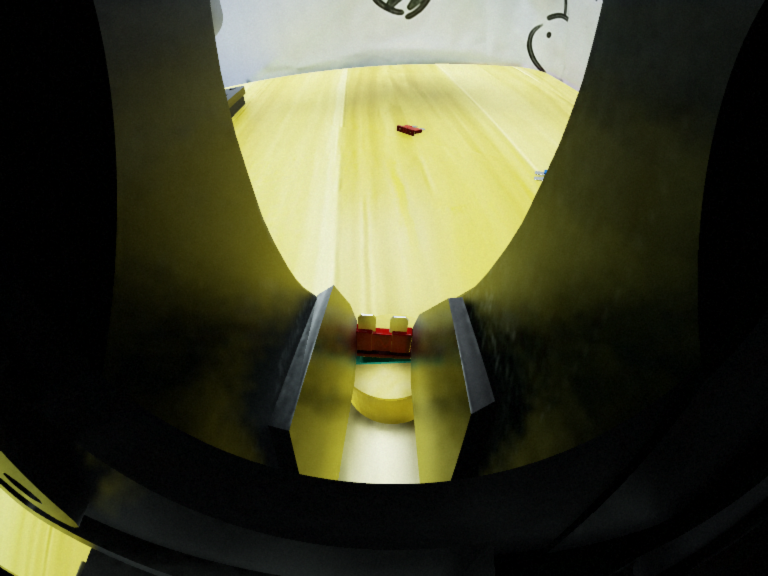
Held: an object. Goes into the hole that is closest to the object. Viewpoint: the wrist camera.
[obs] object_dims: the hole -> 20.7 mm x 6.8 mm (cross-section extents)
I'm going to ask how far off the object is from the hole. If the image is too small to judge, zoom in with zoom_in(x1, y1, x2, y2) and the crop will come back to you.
zoom_in(310, 260, 480, 430)
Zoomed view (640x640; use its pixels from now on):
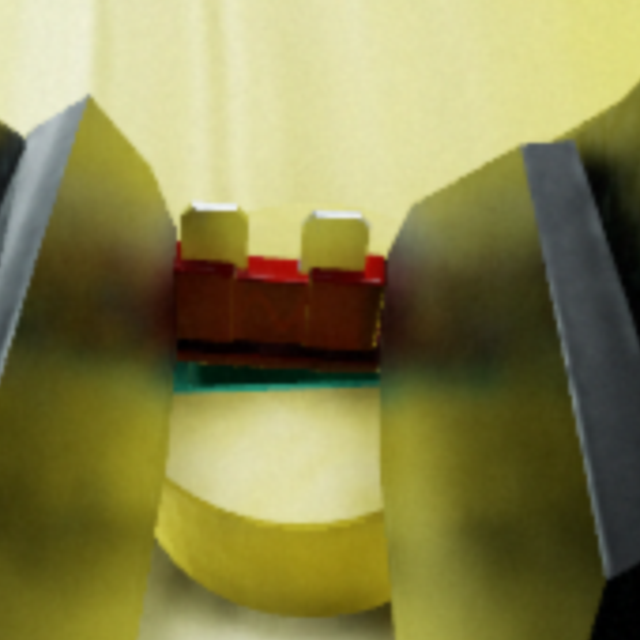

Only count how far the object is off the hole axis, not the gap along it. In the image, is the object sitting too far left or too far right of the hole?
Left

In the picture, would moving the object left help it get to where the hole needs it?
No

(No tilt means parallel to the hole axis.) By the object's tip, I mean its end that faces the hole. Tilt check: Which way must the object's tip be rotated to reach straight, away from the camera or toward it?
The tip must be rotated 4.4° toward the camera.

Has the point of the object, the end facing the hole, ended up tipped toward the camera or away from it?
Away from it

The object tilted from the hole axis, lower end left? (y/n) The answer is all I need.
Yes

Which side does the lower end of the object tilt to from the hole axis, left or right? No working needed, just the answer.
Left

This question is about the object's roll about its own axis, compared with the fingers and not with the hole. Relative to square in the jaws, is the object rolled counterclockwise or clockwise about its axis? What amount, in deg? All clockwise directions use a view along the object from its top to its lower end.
1.1 deg clockwise

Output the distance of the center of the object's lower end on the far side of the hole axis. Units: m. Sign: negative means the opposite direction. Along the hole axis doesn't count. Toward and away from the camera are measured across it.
-0.0001

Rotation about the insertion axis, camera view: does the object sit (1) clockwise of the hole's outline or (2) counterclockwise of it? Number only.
1
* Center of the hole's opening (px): (306, 350)
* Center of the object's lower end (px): (268, 342)
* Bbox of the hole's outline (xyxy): [187, 313, 427, 387]
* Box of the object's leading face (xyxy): [153, 307, 380, 376]
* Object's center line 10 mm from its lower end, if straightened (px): (261, 271)
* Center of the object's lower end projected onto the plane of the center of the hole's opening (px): (269, 354)
